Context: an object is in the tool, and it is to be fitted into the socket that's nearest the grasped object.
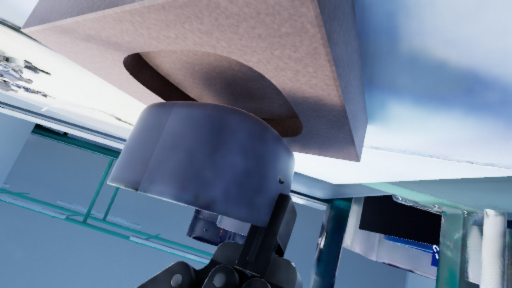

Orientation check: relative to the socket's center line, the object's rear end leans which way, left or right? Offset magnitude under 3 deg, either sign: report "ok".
ok
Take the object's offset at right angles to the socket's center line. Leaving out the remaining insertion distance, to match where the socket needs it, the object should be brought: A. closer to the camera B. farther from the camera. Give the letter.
A
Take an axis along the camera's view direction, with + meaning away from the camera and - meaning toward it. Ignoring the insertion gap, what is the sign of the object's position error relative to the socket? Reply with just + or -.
+
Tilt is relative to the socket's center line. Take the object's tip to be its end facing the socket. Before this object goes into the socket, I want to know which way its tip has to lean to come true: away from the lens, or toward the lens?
Toward the lens
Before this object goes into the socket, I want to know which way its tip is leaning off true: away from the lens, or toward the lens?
Away from the lens
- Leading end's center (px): (224, 133)
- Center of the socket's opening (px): (218, 103)
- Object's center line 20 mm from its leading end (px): (214, 166)
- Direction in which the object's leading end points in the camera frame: [0.26, -0.92, 0.30]
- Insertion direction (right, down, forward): [0.28, -0.93, 0.24]
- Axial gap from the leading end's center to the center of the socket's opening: 10.9 mm
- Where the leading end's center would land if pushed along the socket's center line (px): (230, 116)
